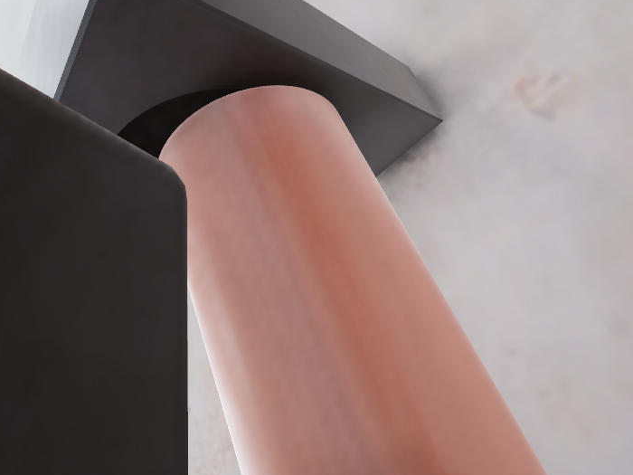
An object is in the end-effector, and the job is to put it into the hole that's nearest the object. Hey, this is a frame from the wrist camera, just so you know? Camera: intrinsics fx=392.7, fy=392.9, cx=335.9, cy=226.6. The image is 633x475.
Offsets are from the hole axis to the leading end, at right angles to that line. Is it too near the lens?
Yes
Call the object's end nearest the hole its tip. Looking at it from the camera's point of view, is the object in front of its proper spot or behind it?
front
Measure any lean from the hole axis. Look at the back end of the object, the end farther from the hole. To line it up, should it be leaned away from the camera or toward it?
Away
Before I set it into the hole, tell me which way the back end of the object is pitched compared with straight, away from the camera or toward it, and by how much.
Toward the camera by 4°
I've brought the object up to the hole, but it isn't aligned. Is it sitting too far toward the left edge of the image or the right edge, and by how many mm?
The right edge, 12.5 mm
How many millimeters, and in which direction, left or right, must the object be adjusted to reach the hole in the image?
12.5 mm, left
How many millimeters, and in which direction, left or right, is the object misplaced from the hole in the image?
12.5 mm, right
